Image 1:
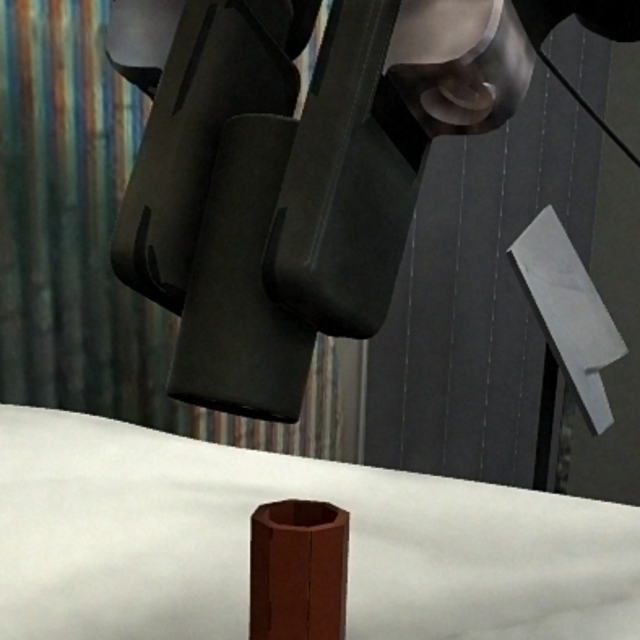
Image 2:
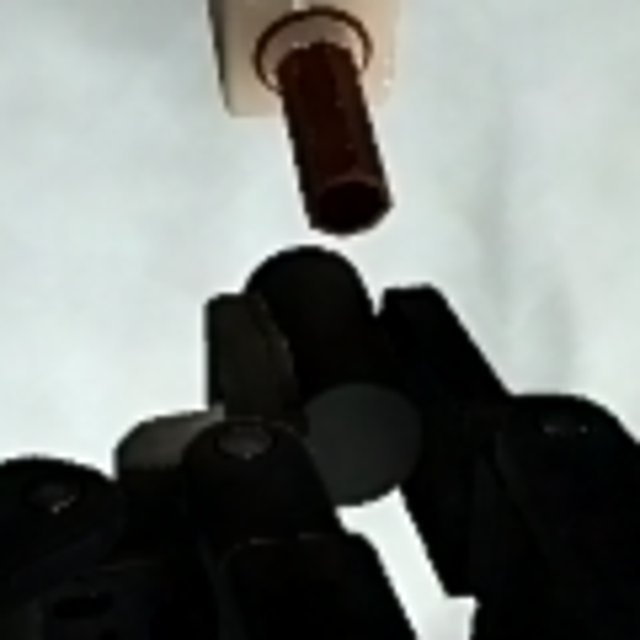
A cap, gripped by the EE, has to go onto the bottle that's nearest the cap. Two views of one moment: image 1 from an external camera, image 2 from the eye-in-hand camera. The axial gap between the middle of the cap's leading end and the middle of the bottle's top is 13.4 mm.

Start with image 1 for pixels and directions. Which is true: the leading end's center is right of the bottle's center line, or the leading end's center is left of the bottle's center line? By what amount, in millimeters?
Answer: 9 mm left
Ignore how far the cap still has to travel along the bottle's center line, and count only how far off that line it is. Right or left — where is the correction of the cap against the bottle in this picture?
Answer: Right
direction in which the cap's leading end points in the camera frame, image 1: [-0.21, 0.98, -0.04]
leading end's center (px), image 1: (231, 409)
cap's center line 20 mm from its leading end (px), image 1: (265, 252)
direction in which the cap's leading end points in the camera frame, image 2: [0.01, -0.39, 0.92]
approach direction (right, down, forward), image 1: [-0.03, 0.96, 0.28]
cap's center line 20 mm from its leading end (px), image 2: (329, 380)
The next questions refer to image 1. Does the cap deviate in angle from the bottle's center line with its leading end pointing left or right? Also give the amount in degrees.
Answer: 11° left
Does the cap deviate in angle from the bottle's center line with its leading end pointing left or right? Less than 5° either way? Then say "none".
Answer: left
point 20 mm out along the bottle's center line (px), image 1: (304, 359)
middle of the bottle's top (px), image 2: (348, 205)
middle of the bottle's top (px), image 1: (300, 514)
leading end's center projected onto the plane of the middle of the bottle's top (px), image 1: (230, 511)
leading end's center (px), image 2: (302, 302)
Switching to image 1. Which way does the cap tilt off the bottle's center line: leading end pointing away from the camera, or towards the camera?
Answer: towards
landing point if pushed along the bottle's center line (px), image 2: (289, 229)
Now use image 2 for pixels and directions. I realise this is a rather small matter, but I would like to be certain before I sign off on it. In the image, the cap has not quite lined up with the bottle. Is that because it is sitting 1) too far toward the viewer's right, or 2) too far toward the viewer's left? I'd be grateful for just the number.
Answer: 2
